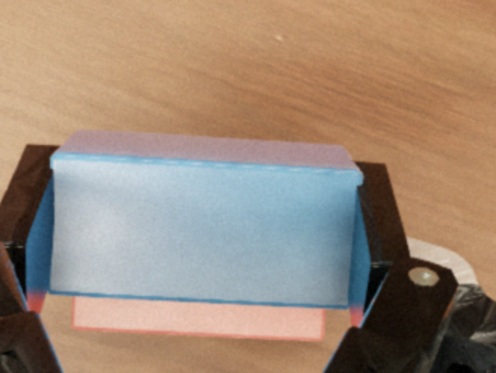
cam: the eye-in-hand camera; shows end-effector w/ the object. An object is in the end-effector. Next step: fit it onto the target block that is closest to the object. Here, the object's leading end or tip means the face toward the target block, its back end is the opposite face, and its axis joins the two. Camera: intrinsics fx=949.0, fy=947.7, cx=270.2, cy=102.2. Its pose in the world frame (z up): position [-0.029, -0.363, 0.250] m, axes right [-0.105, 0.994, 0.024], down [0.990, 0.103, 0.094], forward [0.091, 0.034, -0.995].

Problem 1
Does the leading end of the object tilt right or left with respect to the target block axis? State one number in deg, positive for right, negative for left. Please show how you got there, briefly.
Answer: Leading end at (207, 198)
20 mm back along its center line: (205, 220)
If it were straight, that would be at (203, 218)
The difference has a component of 2.3 px right
At about 5.0 px/mm, that's 2.3 / 5.0 = 0.5 mm
Its back end leans asin(0.5 / 20) = 1° that way, so its leading end points left
Final answer: -1
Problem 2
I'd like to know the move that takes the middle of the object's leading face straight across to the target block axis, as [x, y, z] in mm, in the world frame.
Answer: [20.8, -0.1, 0.0]
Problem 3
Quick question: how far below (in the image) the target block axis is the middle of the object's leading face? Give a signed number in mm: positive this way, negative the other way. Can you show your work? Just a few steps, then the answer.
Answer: Leading end at (207, 198), target block at (200, 277)
Gap along the axis ≈ 10.3 mm
Pushed straight on, it lands at (209, 189)
Its miss has a component of 87.0 px up in the image
Scale that way ≈ 4.21 px/mm
Offset = 87.0 / 4.21 = 20.7 mm
Final answer: -20.7
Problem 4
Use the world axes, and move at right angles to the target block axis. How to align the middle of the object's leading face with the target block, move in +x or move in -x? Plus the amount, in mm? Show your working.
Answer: Move right ≈ -2.2 mm, along [-0.11, 0.99, 0.00]
Move down in the image ≈ 20.7 mm, along [0.99, 0.11, 0.00]
x: -2.2 × -0.11 + 20.7 × 0.99 = 20.7 mm
Final answer: +x, 20.7 mm
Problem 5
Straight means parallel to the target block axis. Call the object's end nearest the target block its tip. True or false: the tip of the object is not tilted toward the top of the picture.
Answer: False
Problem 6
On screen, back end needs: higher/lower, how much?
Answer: Higher, 2°
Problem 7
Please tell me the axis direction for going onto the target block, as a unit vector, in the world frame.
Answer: [0.00, 0.00, -1.00]
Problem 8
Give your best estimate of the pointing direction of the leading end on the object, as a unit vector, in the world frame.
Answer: [-0.03, -0.03, -1.00]
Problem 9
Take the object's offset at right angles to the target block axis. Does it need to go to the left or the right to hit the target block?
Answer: left
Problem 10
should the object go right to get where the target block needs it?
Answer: no
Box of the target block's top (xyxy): [69, 209, 331, 342]
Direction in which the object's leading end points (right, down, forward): [-0.05, -0.12, 0.99]
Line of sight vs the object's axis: 13 deg
